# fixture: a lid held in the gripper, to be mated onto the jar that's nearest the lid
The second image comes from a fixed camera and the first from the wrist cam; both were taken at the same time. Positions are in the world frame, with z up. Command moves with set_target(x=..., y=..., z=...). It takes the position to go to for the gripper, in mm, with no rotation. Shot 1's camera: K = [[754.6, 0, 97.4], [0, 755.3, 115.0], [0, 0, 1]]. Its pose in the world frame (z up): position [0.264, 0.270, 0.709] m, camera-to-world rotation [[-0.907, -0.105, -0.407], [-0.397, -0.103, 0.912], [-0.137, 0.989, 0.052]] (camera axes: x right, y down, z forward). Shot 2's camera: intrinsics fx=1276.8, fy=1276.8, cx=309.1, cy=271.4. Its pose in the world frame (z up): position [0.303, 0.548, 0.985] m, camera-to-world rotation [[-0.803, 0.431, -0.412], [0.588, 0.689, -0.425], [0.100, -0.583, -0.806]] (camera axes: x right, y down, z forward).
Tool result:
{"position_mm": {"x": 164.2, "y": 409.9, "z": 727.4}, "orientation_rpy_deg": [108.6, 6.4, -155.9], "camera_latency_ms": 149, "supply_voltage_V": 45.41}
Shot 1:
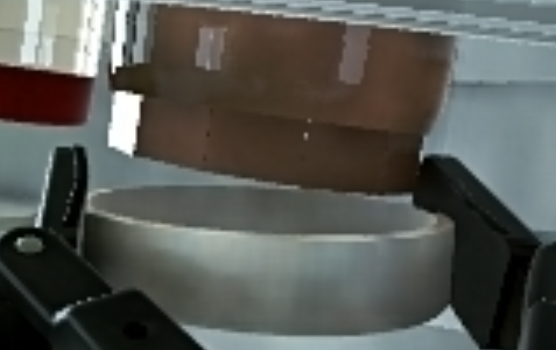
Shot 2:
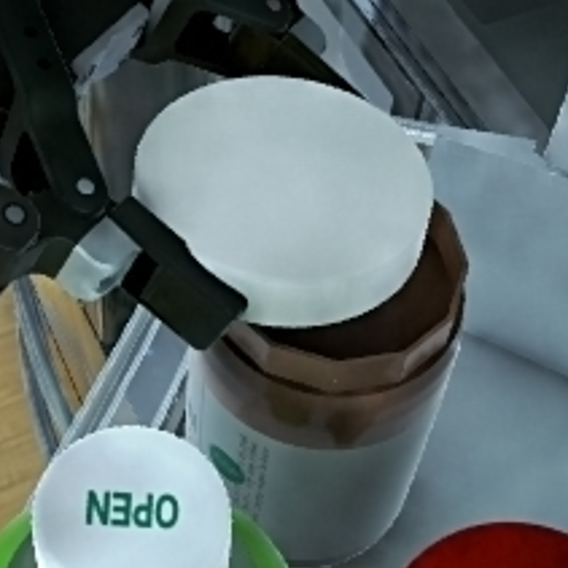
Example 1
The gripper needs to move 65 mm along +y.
set_target(x=164.2, y=474.9, z=727.4)
